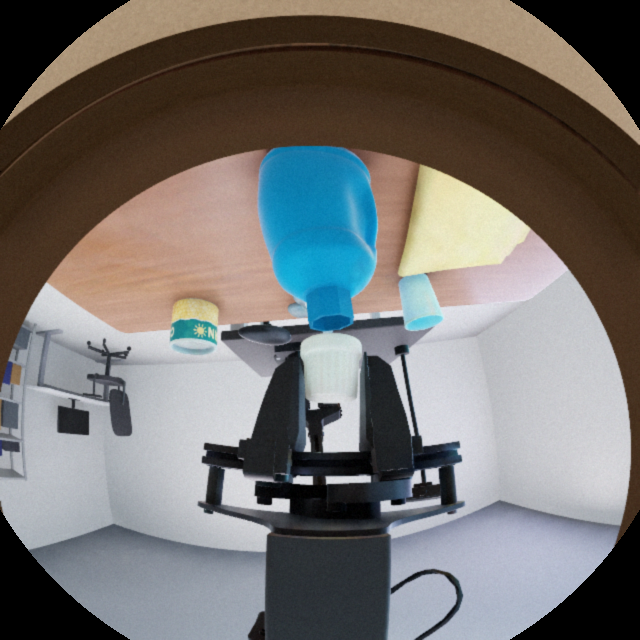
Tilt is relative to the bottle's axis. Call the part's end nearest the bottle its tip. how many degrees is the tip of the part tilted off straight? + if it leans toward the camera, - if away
-6°
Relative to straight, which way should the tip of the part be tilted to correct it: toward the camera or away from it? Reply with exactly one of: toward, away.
toward
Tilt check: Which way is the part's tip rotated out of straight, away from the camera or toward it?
The tip is rotated 6° away from the camera.
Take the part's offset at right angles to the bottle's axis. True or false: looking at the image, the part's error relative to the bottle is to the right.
False
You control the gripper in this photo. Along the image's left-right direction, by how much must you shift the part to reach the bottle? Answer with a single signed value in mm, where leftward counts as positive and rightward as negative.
-1 mm
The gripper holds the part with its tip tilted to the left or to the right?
The tip is tilted to the right.
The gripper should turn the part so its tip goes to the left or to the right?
So the tip goes to the left.
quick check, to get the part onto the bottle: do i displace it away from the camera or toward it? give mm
toward the camera, 3 mm
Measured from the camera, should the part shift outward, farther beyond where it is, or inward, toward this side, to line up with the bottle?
Inward
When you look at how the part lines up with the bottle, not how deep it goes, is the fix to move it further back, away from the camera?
No
